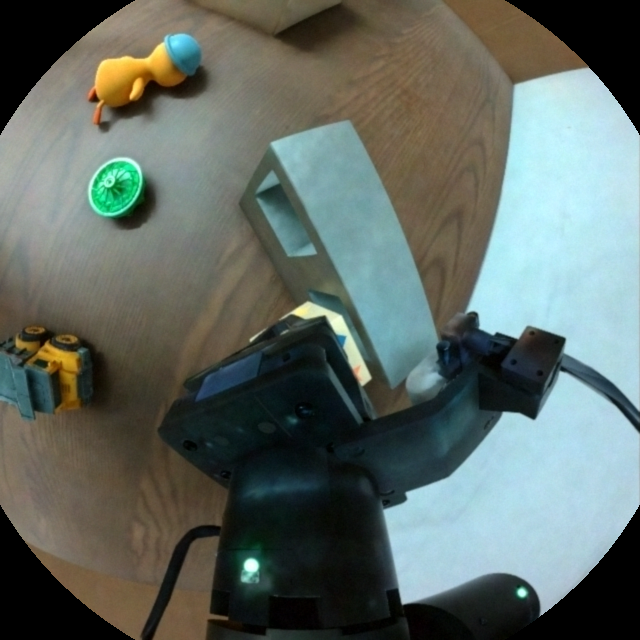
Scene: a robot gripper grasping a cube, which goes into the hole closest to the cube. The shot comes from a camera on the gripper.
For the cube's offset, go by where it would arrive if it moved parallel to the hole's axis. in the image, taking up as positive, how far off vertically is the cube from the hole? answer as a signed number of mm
-9 mm

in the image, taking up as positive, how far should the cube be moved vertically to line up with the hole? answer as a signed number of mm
+9 mm
